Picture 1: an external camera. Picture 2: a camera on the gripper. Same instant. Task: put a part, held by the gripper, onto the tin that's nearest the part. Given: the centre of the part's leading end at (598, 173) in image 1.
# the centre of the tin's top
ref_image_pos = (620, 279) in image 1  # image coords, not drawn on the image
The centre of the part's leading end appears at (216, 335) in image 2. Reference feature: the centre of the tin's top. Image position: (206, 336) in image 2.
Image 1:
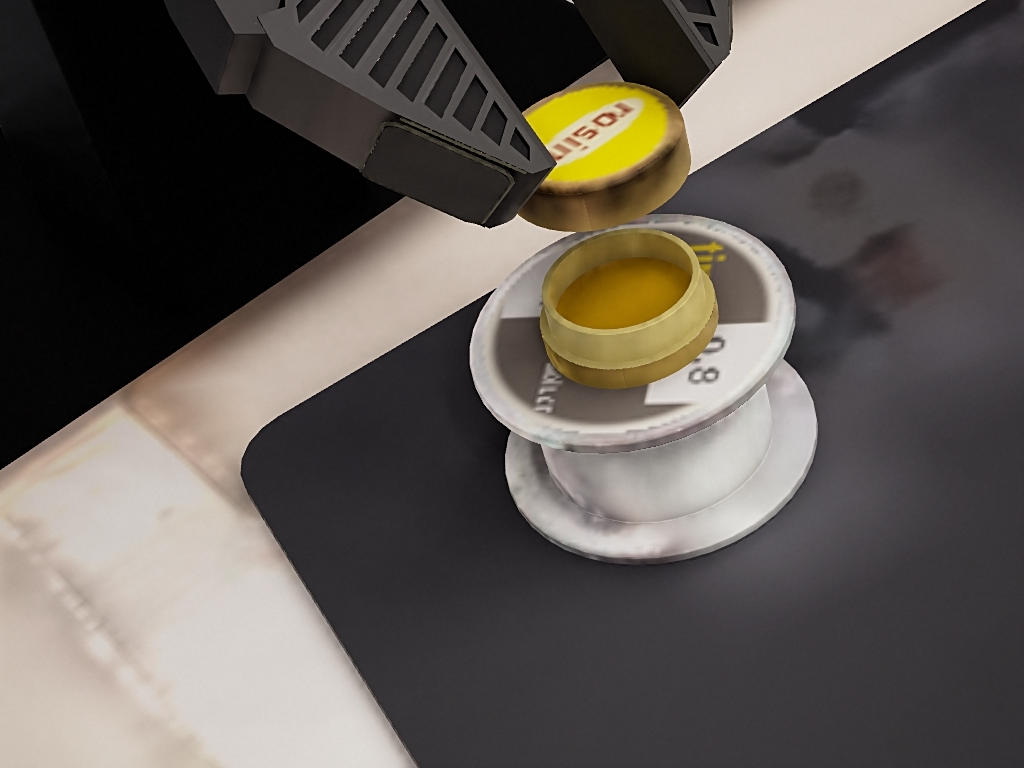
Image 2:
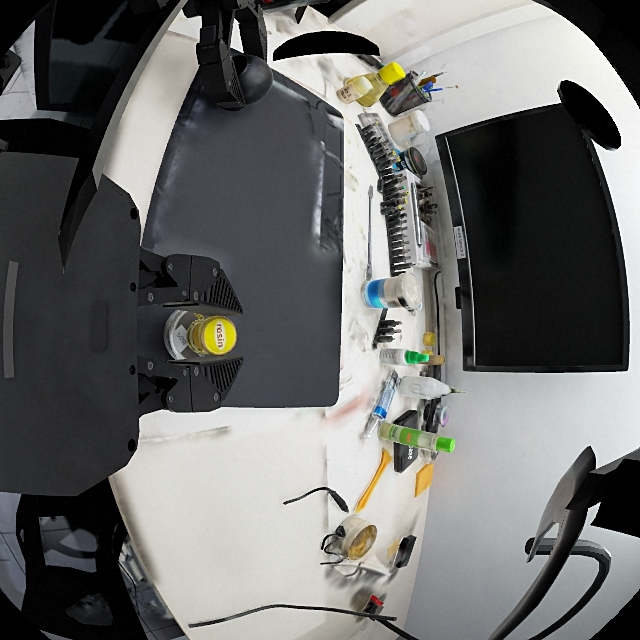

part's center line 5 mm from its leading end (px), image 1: (592, 147)
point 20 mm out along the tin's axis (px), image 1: (597, 185)
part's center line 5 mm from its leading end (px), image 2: (218, 335)
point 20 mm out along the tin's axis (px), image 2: (215, 336)
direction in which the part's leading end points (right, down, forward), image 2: [-0.65, 0.06, 0.75]
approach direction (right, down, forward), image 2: [-0.68, 0.05, 0.74]
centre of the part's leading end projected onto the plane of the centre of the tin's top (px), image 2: (206, 335)
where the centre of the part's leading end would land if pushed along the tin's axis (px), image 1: (622, 276)
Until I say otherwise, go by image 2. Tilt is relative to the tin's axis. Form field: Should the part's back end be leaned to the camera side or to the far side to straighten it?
The back end should be leaned 2° to the far side.
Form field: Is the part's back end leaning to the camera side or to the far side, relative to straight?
The back end leans 2° to the camera side.
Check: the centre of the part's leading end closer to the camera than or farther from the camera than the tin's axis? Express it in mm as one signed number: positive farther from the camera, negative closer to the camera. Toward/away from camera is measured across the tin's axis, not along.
-0.2
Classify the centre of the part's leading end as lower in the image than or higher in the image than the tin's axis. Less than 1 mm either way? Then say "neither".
neither
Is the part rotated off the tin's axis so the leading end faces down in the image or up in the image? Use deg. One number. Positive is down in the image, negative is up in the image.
1
